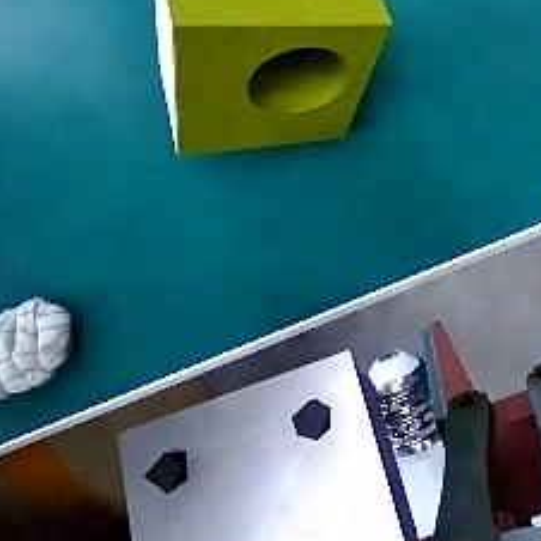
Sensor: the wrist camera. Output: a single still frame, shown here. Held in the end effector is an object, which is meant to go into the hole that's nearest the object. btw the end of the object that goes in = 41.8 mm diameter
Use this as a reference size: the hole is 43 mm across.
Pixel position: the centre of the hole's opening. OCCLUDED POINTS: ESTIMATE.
(300, 82)
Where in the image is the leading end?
(387, 356)
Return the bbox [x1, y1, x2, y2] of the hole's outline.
[247, 47, 350, 113]
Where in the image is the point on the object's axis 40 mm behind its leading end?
(428, 471)
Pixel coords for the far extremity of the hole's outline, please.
(309, 110)
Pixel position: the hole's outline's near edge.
(289, 50)
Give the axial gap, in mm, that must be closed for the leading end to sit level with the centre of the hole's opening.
116 mm
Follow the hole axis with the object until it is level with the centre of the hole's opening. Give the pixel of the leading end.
(299, 79)
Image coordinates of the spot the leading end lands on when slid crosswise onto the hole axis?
(387, 357)
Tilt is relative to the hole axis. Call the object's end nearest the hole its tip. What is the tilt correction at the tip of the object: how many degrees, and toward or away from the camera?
22° away from the camera
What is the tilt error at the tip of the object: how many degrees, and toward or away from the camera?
22° toward the camera
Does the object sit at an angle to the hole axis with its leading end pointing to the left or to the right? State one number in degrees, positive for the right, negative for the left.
-2
